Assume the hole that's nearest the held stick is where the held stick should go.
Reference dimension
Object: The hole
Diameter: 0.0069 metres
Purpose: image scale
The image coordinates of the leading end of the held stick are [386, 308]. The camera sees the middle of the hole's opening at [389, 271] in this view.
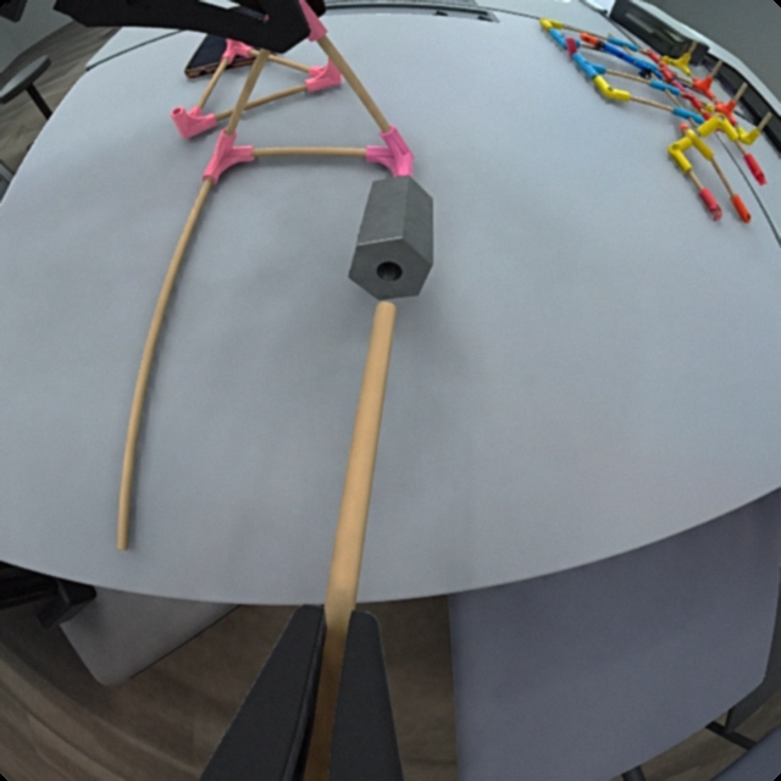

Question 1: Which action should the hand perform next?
Move the held stick 3 mm away from the viewer. Then guide it straight in.
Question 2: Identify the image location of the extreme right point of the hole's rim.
[402, 273]
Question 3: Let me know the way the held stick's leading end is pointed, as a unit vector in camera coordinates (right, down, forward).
[0.11, -0.84, 0.52]
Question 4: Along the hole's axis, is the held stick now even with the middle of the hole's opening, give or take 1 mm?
no
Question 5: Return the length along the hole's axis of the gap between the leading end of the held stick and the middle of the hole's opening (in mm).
16 mm
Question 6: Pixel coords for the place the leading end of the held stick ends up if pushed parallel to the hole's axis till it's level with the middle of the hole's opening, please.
[392, 262]
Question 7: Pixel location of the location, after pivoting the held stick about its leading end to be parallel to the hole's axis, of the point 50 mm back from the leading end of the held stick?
[360, 538]
